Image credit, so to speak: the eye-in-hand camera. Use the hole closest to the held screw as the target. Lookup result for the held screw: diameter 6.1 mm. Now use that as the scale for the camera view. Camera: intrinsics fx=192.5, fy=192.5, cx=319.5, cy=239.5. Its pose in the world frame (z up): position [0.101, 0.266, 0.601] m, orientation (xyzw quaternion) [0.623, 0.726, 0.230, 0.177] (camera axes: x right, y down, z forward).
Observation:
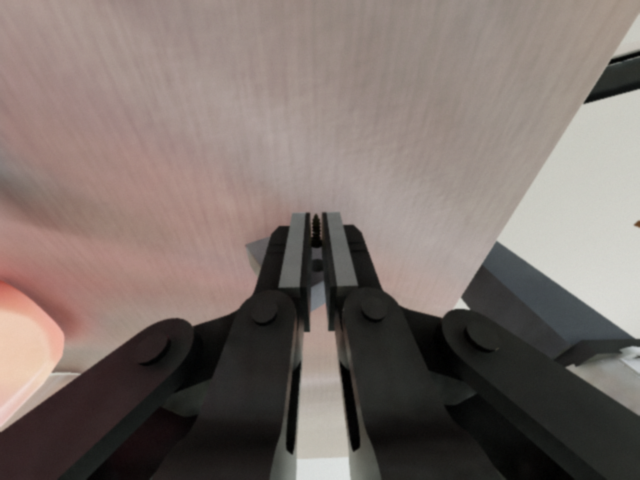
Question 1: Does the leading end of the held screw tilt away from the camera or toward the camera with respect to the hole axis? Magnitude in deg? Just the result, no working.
3° toward

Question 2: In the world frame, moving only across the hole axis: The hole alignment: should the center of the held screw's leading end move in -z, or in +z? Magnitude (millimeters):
5 mm -z

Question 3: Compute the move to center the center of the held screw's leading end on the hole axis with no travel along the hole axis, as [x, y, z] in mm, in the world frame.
[0.0, 0.3, -5.4]

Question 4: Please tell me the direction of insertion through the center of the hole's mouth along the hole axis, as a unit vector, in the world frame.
[0.99, 0.16, 0.00]

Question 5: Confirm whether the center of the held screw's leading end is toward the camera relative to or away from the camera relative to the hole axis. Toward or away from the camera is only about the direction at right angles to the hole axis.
Toward

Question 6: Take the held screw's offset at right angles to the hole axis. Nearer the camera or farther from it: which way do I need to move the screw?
Farther from it.
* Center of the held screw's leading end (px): (316, 245)
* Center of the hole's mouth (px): (317, 265)
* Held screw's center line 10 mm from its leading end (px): (316, 224)
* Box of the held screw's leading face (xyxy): [309, 241, 323, 249]
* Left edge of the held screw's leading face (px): (309, 245)
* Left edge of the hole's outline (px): (307, 265)
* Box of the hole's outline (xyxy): [307, 258, 327, 272]
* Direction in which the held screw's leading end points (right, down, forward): [0.01, 0.86, 0.51]
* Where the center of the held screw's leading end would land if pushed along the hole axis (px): (316, 272)
